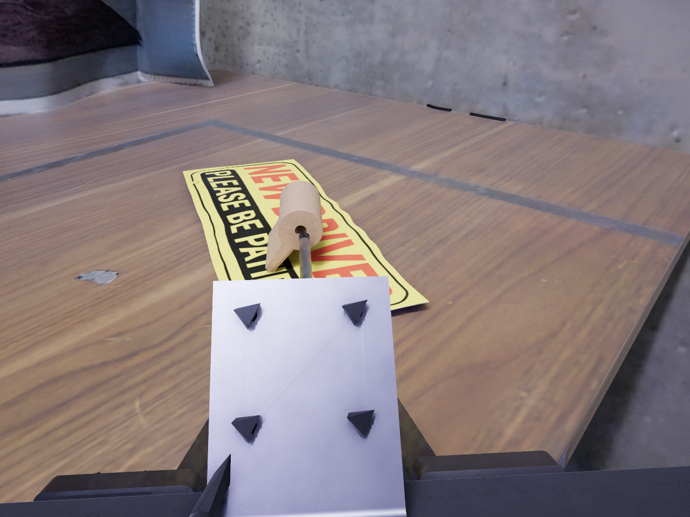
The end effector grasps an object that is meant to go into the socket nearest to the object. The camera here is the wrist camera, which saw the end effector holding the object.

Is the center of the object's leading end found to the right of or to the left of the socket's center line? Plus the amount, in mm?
Right, 1.8 mm
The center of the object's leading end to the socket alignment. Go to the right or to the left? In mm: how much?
Left, 1.8 mm
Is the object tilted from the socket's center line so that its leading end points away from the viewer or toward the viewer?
Away
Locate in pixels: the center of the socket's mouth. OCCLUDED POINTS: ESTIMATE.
(300, 230)
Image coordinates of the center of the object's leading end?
(303, 232)
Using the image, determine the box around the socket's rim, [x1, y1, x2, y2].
[294, 225, 306, 235]
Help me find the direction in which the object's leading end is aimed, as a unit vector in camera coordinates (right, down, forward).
[-0.08, -0.43, 0.90]
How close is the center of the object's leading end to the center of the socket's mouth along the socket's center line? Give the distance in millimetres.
2.5 mm
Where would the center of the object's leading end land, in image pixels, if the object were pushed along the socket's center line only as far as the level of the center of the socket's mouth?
(303, 230)
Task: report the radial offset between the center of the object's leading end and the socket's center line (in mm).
1.8 mm
